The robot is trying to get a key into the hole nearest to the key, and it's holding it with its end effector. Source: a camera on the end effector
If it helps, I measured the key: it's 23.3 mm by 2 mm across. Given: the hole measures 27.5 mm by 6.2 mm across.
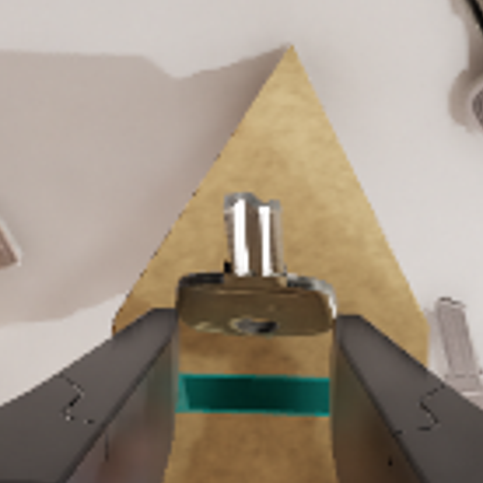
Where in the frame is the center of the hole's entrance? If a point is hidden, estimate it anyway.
(264, 394)
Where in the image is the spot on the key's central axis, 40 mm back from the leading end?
(248, 222)
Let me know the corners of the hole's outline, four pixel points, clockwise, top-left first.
(181, 376), (350, 381), (348, 413), (177, 408)
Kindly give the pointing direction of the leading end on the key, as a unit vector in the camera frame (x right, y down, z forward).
[0.02, 0.31, 0.95]
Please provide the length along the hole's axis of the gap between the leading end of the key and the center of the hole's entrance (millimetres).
19.9 mm
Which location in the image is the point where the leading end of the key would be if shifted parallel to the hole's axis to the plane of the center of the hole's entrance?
(263, 405)
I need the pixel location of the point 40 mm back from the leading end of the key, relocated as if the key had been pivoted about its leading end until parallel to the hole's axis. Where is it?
(243, 146)
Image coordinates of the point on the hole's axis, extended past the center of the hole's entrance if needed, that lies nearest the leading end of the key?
(258, 320)
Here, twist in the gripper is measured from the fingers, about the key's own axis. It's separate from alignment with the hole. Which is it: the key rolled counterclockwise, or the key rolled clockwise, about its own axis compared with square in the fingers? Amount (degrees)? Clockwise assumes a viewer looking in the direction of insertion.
Clockwise, 2°
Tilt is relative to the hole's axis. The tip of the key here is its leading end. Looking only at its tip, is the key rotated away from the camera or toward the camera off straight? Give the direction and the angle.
Away from the camera, 16°
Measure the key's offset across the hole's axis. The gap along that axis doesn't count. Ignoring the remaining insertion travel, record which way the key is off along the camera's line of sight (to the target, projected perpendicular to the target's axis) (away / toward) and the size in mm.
Toward, 2.1 mm
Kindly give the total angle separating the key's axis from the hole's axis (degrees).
16°
